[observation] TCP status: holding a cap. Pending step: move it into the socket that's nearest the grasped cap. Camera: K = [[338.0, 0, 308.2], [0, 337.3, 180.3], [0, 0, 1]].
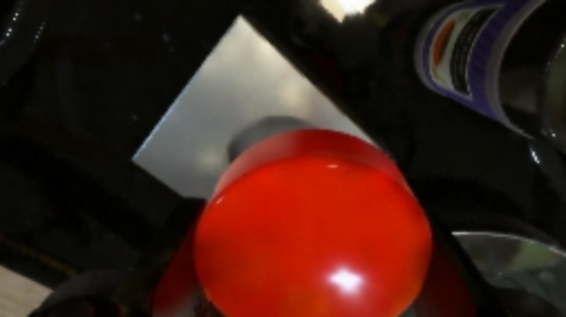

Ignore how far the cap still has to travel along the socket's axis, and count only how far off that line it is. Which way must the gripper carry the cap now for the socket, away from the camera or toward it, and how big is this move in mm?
Away from the camera, 17 mm.
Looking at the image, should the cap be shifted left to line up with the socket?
Yes
